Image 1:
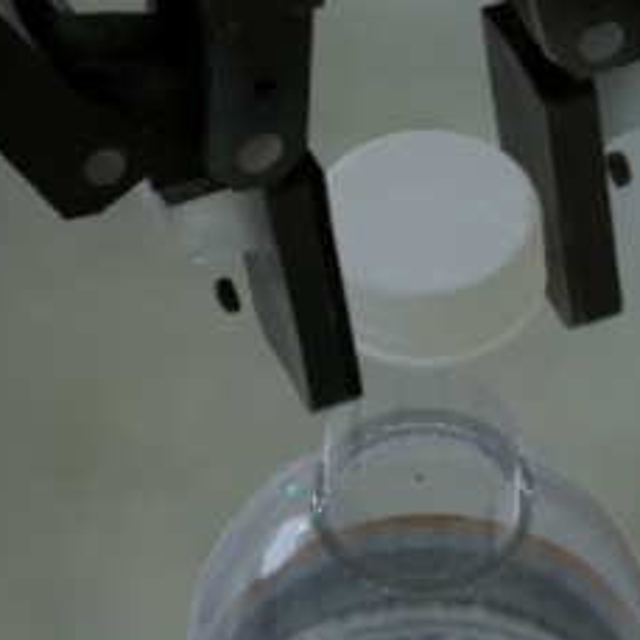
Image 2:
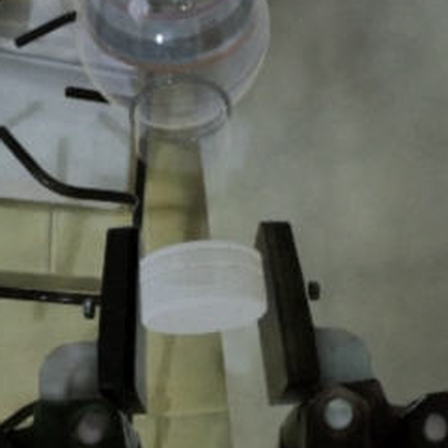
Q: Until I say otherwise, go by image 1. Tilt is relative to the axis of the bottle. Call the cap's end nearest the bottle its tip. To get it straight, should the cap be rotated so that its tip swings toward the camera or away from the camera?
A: Away from the camera
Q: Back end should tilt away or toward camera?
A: toward
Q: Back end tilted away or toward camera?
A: away
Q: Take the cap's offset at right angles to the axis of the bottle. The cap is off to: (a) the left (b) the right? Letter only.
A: b
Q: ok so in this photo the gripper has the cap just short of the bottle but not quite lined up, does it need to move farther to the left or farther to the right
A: farther to the left
